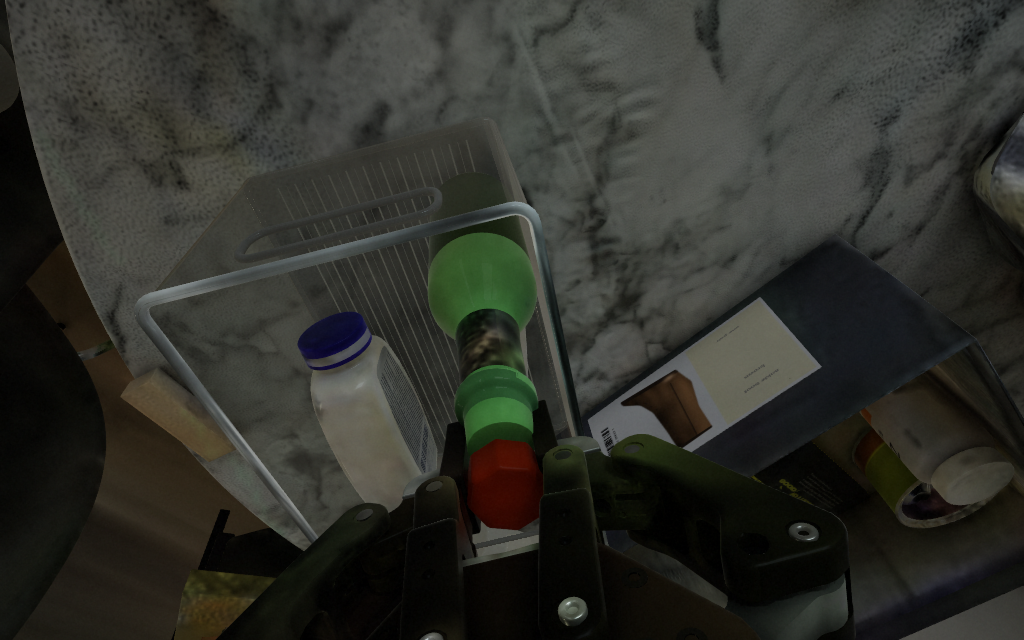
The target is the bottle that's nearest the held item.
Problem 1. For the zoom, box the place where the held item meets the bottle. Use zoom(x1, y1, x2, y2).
zoom(400, 360, 570, 530)
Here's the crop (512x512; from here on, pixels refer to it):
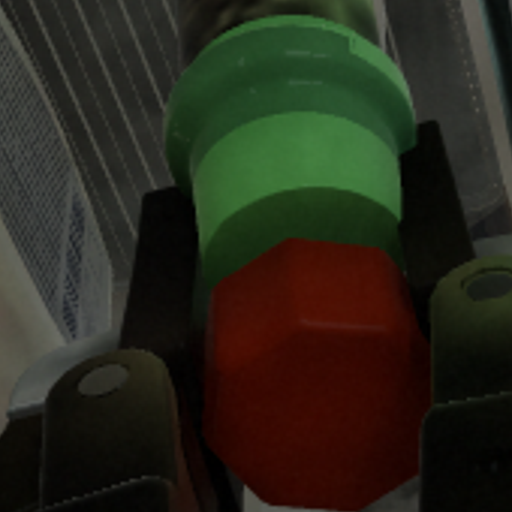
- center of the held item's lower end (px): (317, 337)
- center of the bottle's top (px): (306, 261)
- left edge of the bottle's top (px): (201, 275)
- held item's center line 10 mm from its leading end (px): (324, 399)
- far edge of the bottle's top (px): (315, 329)
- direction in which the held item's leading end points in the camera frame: [-0.08, -0.35, 0.93]
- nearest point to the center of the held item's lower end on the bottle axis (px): (312, 309)
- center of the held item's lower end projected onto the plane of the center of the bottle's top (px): (311, 288)
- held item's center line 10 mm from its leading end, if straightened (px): (327, 418)
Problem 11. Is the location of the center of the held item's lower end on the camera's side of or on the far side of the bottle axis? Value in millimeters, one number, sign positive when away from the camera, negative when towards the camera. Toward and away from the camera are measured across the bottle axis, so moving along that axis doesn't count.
4
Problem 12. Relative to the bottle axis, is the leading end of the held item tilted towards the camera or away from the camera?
away
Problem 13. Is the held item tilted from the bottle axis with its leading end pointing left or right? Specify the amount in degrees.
0 degrees
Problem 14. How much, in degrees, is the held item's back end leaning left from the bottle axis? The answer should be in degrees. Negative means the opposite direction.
0
